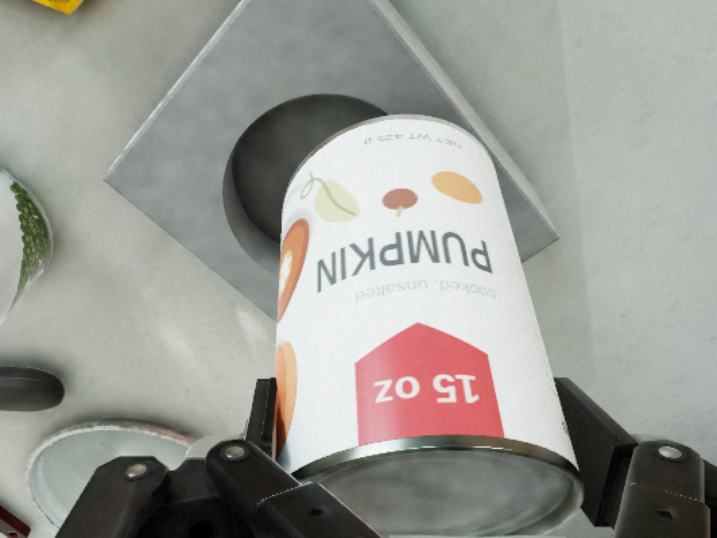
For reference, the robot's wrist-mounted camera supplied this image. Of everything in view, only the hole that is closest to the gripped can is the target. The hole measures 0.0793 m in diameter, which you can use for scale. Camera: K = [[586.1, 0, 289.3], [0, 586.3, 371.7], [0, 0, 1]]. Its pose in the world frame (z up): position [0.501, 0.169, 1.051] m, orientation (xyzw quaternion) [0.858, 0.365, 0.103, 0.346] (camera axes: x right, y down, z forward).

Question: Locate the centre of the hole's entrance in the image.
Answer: x=322, y=200
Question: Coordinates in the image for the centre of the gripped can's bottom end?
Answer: x=387, y=209
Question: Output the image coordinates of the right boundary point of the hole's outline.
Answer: x=425, y=196
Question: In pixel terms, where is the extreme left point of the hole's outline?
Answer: x=222, y=204
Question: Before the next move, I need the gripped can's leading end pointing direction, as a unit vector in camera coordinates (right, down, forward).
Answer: [0.02, -0.82, 0.57]
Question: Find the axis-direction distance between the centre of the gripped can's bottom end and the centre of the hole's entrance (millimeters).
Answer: 22.1 mm
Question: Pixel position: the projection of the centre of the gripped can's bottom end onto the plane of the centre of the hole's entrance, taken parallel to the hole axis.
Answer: x=384, y=182
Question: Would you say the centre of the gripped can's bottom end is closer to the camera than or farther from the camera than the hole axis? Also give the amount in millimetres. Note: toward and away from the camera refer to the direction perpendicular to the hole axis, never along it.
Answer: Closer, 6.1 mm
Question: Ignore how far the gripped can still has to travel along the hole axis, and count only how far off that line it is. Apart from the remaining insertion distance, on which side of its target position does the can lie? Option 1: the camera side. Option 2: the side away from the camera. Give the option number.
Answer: 1
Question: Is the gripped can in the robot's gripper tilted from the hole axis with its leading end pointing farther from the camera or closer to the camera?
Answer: Closer
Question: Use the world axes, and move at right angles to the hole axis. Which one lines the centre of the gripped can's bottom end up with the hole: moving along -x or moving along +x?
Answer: -x
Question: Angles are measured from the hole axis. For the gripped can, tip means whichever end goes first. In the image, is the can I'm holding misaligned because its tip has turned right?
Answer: No
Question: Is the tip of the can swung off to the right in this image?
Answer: No.
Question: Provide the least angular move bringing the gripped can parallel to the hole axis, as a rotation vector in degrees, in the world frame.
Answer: [-7, -12, 0]
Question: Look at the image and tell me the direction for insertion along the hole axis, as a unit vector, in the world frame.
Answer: [0.00, 0.00, -1.00]
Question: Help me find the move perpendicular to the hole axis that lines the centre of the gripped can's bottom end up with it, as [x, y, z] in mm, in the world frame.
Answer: [-11.1, -21.9, 0.0]
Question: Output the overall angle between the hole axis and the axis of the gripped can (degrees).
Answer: 14°
